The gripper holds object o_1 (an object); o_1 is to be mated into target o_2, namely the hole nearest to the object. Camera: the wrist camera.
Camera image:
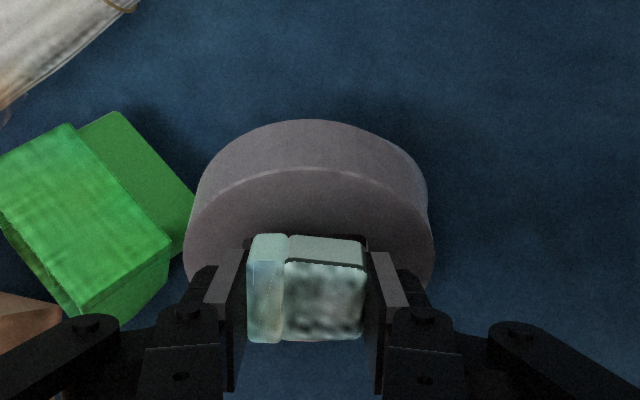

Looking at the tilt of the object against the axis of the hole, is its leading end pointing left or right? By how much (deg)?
0°
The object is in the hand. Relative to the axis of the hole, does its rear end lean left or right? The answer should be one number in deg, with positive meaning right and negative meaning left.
0
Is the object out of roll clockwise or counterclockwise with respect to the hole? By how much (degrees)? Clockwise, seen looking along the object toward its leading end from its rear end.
Clockwise, 8°
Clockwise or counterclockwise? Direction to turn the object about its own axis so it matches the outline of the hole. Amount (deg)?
Counterclockwise, 8°
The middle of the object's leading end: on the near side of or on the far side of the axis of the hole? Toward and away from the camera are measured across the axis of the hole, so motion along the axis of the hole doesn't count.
Near side
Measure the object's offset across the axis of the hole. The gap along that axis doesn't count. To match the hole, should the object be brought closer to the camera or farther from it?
Farther
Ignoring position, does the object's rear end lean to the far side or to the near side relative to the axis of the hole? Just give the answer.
Near side
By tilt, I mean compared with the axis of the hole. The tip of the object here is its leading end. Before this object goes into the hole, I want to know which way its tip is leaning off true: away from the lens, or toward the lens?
Away from the lens
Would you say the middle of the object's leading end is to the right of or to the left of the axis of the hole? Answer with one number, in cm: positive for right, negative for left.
-0.02
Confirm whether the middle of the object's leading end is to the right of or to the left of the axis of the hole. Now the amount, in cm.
Left, 0.02 cm
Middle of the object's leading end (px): (308, 271)
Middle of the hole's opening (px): (308, 268)
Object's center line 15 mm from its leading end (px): (307, 295)
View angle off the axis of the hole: 47°
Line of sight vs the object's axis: 26°
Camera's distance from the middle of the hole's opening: 17.6 cm
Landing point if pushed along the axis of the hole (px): (308, 254)
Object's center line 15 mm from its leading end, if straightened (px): (307, 311)
